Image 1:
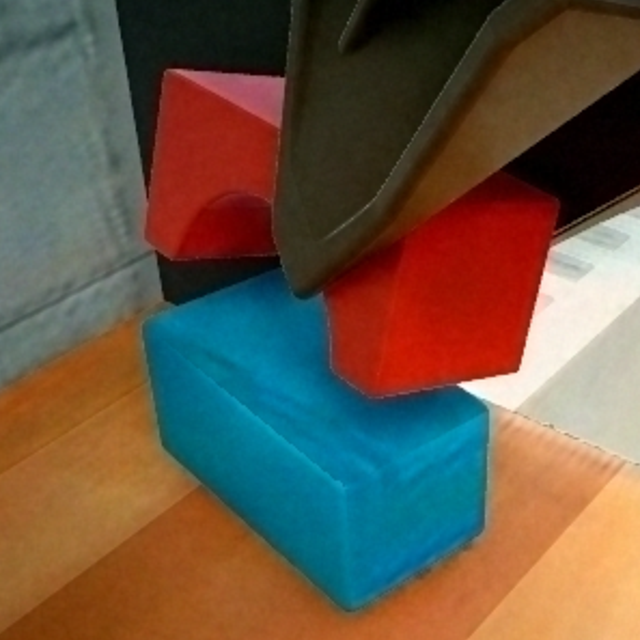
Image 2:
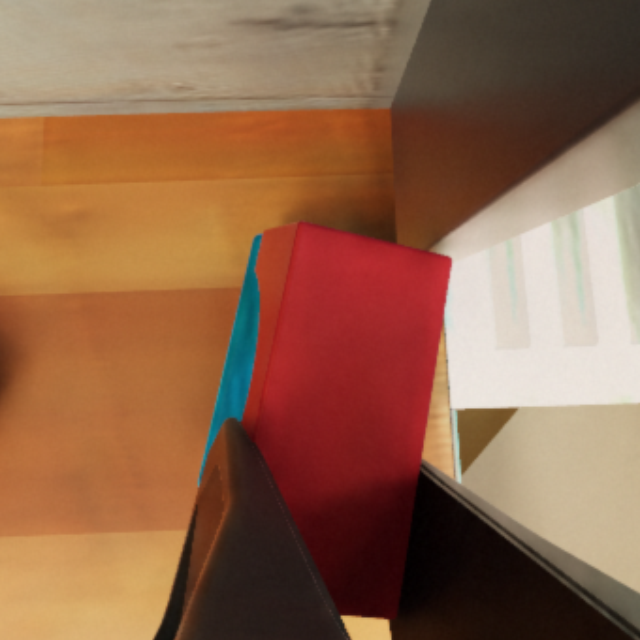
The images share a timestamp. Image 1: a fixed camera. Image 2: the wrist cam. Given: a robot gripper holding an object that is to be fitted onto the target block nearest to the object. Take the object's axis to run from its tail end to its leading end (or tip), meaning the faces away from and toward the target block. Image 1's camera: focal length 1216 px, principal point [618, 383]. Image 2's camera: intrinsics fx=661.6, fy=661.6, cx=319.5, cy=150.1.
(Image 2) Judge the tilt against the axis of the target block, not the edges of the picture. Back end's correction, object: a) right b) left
b
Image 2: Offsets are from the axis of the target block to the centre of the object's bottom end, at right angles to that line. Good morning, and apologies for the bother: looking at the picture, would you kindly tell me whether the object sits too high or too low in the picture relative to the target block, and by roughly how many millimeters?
Too low, by 2 mm
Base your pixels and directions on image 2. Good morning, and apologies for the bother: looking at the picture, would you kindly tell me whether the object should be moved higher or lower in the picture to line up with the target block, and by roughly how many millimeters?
Higher, by 2 mm
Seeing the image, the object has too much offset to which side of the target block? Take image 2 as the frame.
The right
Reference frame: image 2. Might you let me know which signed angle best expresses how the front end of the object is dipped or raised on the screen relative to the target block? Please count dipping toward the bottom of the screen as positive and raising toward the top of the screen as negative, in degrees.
-2°
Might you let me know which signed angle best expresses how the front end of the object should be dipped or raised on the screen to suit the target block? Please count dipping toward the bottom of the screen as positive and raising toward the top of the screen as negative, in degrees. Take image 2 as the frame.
+2°
